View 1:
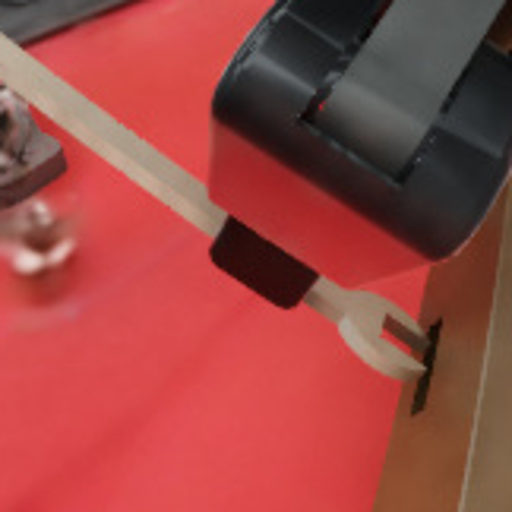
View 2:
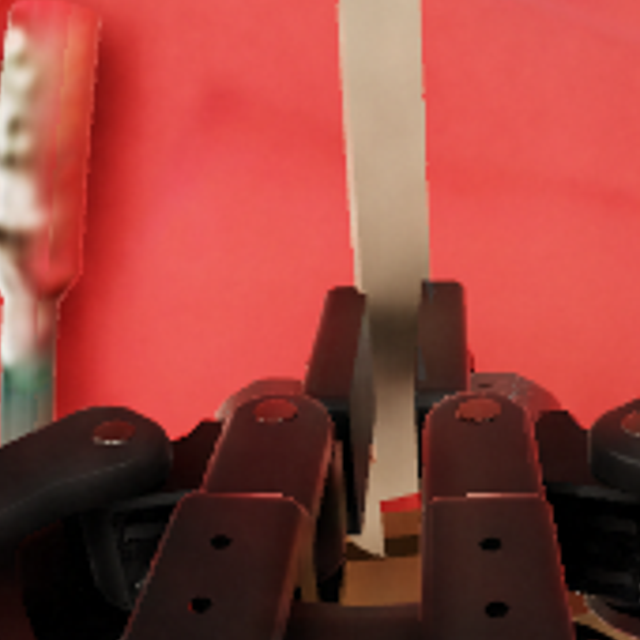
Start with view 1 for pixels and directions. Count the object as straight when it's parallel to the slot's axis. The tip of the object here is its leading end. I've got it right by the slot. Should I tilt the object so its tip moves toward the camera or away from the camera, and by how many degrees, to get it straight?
Tip away from the camera, 7°
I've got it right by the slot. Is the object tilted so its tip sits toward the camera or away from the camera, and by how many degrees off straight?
Tip toward the camera, 7°
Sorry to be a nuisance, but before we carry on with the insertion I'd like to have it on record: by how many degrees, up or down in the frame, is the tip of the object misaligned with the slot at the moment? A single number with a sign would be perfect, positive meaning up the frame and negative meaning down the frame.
-5°
